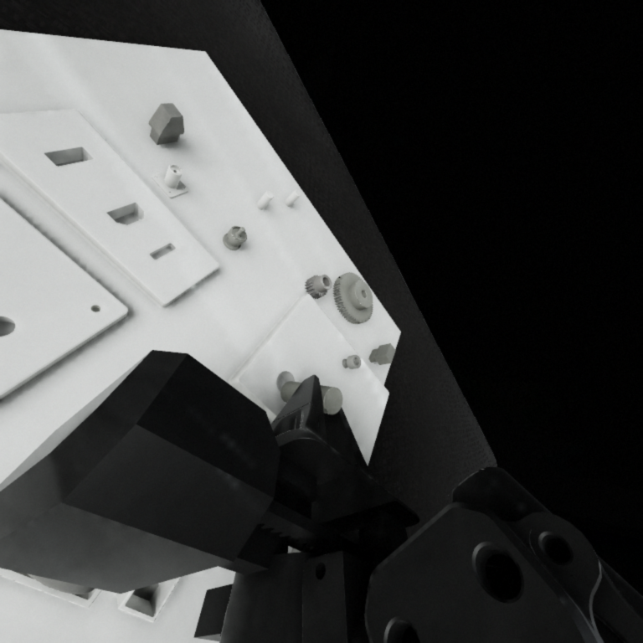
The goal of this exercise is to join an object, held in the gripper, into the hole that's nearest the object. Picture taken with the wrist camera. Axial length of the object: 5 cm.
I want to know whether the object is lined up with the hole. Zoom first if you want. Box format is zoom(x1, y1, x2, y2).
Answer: zoom(270, 350, 370, 450)
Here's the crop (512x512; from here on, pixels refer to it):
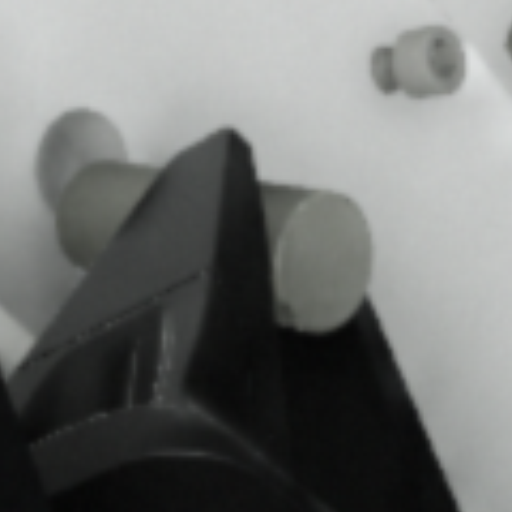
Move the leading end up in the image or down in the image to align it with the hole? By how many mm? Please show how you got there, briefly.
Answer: Leading end at (101, 215), hole at (84, 165)
Gap along the axis ≈ 2.9 mm
Pushed straight in, it lands at (89, 216)
Its miss has a component of 51.1 px down in the image
Scale that way ≈ 6.87 px/mm
Offset = 51.1 / 6.87 = 7.4 mm
Final answer: 7.4 mm up
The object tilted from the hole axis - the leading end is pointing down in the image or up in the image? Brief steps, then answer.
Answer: Leading end at (101, 215)
30 mm back along its center line: (226, 241)
If it were straight, that would be at (232, 204)
The difference has a component of 35.2 px down in the image
At about 7.97 px/mm, that's 35.2 / 7.97 = 4.4 mm
Its tail end leans asin(4.4 / 30) = 8° that way, so its leading end points up in the image
Final answer: up
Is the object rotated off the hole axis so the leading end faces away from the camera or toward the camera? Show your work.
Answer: Leading end at (101, 215)
30 mm back along its center line: (226, 241)
If it were straight, that would be at (232, 204)
The difference has a component of 8.1 px toward the camera
At about 5.76 px/mm, that's 8.1 / 5.76 = 1.4 mm
Its tail end leans asin(1.4 / 30) = 3° that way, so its leading end points away from the camera
Final answer: away
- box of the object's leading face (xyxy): [53, 159, 145, 272]
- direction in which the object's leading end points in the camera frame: [-0.65, 0.11, 0.75]
